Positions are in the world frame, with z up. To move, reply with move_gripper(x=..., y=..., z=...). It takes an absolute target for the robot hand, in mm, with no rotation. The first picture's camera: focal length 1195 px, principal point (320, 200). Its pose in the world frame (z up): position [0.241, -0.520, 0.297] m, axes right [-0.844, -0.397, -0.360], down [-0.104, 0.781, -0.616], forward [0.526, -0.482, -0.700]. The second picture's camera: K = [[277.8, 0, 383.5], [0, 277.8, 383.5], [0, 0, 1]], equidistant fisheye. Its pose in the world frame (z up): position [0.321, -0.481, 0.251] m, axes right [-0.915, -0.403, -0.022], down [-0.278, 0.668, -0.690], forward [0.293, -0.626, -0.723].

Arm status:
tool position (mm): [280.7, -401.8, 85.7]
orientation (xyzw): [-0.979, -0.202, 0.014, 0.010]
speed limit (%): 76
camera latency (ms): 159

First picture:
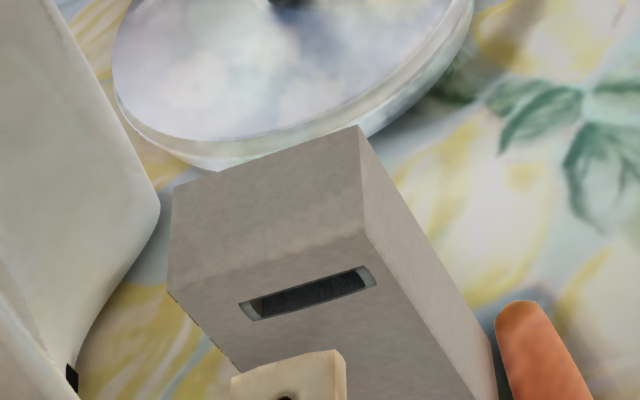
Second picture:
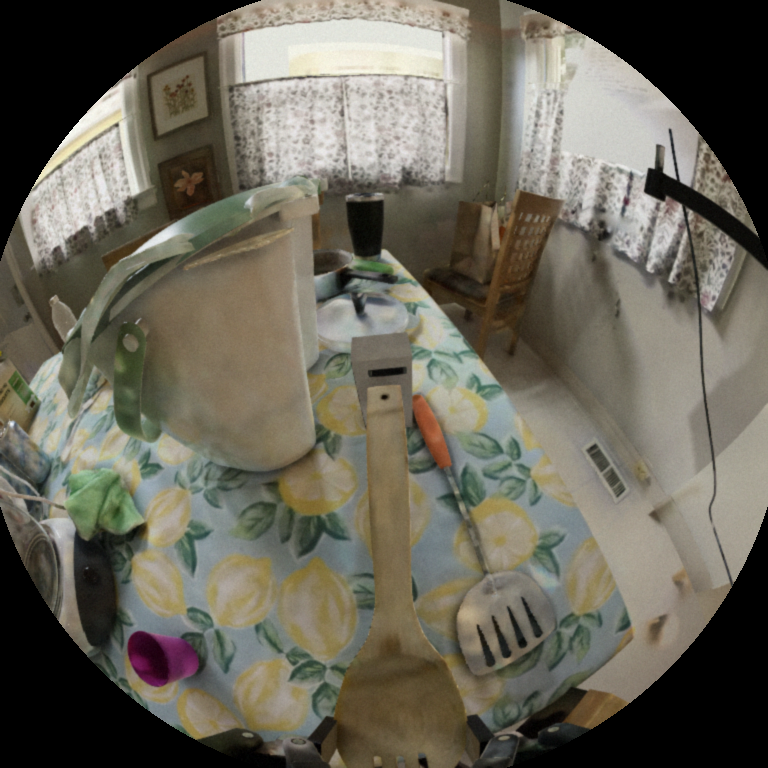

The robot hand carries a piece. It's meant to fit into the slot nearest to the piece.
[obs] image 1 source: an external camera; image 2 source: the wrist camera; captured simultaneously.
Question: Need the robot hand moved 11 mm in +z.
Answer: move_gripper(x=280.7, y=-401.8, z=96.7)

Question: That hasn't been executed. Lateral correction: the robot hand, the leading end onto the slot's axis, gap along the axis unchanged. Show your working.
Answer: Now at [280.7, -401.8, 85.7]
Move by [-3.9, -2.0, -2.4]
x: 280.7 - 3.9 = 276.8
y: -401.8 - 2.0 = -403.8
z: 85.7 - 2.4 = 83.3
So: move_gripper(x=276.8, y=-403.8, z=83.3)
